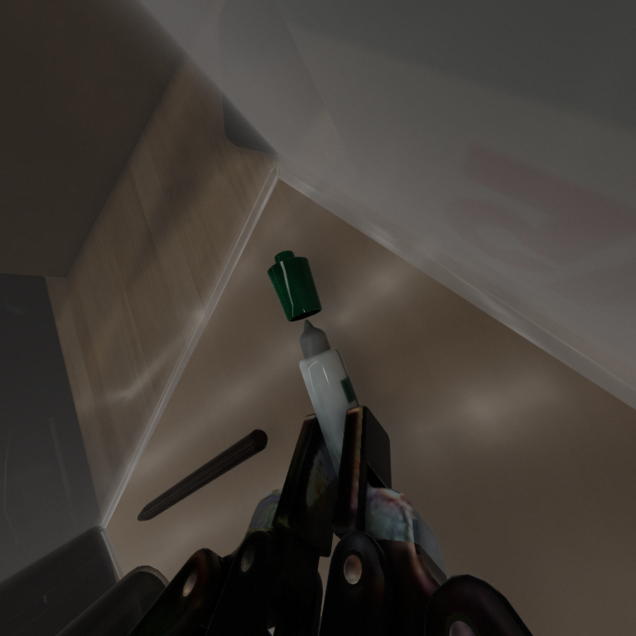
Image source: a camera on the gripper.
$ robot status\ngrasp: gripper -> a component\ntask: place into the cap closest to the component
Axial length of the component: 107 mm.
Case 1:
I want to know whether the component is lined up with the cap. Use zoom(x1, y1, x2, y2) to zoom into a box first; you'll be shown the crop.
zoom(200, 290, 360, 450)
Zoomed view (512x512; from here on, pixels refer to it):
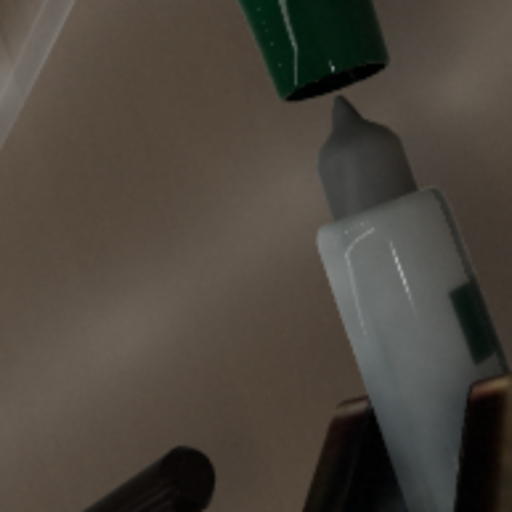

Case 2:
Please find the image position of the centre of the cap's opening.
(336, 82)

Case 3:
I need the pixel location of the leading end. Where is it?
(337, 96)

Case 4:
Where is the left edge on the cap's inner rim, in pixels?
(285, 100)

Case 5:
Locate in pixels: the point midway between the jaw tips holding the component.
(466, 430)

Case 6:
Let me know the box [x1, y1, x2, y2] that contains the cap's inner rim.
[285, 62, 386, 101]

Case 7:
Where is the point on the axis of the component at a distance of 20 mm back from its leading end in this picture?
(390, 243)

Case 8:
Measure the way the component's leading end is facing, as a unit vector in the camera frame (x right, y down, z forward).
[-0.34, -0.93, 0.14]

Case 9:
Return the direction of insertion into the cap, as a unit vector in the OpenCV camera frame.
[-0.34, -0.93, 0.12]

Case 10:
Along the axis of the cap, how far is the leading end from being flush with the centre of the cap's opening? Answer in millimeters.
1 mm

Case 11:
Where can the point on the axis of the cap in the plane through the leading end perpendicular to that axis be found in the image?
(340, 92)

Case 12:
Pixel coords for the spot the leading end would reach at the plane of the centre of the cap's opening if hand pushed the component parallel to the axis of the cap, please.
(334, 85)

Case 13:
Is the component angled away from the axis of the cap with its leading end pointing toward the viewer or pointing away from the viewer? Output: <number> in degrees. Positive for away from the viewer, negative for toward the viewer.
0.9

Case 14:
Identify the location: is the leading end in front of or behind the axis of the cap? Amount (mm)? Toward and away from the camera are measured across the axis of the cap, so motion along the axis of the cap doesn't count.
Unclear from this view: somewhere between 6 mm in front and 4 mm behind. A closer look or another angle would help.

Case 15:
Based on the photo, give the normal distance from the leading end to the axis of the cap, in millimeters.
2
